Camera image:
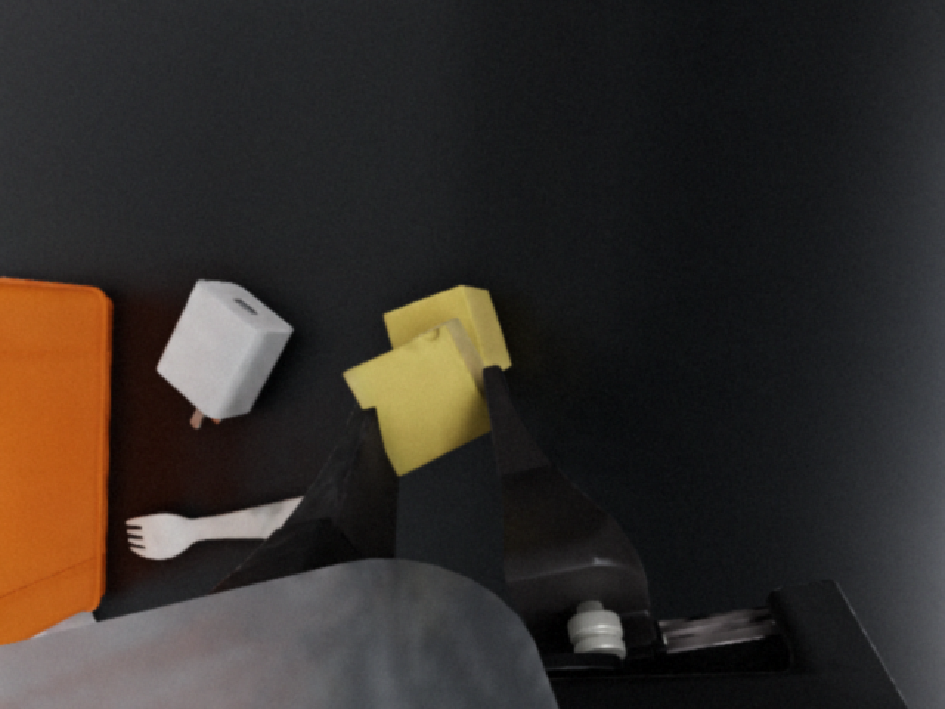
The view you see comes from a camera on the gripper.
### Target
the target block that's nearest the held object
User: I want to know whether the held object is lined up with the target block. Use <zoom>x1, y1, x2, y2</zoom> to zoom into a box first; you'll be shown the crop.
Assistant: <zoom>300, 200, 600, 500</zoom>
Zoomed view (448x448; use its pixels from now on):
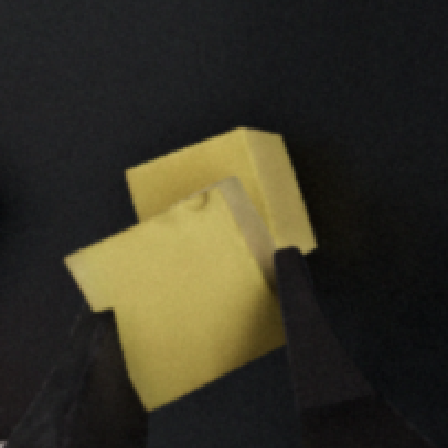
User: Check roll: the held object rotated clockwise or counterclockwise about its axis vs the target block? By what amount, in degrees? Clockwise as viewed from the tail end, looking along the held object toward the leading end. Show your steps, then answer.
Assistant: Across its leading end, its midline runs from (175, 206) to (244, 333)
Matched to the target block, that would run from (187, 201) to (232, 337)
So it's rolled about 11° counterclockwise
Final answer: 11° counterclockwise
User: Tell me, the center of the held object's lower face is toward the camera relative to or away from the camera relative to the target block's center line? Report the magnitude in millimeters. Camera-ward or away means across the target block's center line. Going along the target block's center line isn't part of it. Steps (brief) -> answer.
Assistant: Leading end at (210, 270), target block at (199, 213)
Gap along the axis ≈ 8.0 mm
Pushed straight on, it lands at (222, 266)
Its miss has a component of 13.9 px toward the camera
Scale that way ≈ 3.71 px/mm
Offset = 13.9 / 3.71 = 3.7 mm
Final answer: 3.7 mm toward
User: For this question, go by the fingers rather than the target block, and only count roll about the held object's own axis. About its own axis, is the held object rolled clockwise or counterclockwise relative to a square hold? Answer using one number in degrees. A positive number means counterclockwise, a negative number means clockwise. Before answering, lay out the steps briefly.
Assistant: Across its leading end, its midline runs from (175, 206) to (244, 333)
Square in the fingers, that would run from (191, 200) to (228, 338)
So it's rolled about 14° counterclockwise
Final answer: 14
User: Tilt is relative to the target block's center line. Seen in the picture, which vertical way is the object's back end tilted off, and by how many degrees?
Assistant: Down, 6°
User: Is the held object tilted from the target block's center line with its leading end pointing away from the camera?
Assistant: Yes
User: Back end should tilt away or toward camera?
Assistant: away
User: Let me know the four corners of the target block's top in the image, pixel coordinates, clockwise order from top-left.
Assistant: (122, 169), (242, 126), (281, 261), (159, 296)
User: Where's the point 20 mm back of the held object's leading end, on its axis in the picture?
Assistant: (194, 286)
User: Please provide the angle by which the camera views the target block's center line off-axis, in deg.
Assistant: 24
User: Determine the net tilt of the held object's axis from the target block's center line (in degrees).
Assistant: 14
